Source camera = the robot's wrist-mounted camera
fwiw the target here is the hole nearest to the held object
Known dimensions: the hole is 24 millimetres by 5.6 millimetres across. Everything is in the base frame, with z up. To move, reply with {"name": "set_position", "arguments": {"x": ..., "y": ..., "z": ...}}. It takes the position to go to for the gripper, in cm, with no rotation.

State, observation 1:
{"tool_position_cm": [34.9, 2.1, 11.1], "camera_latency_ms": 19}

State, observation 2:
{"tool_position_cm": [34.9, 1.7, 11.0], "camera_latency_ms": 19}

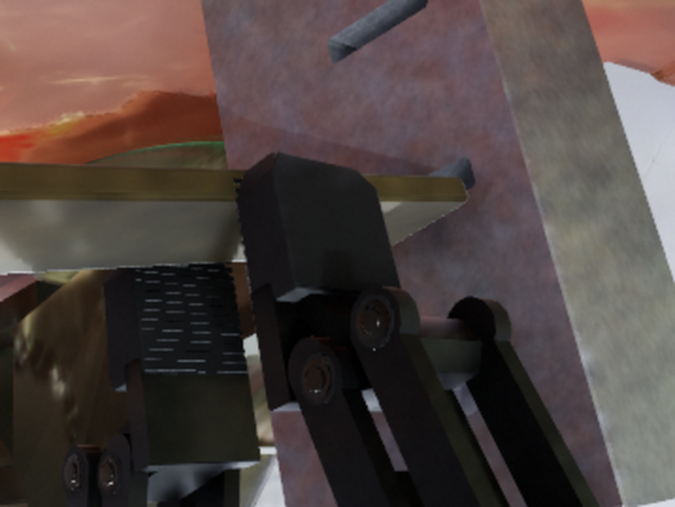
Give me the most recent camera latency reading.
19 ms
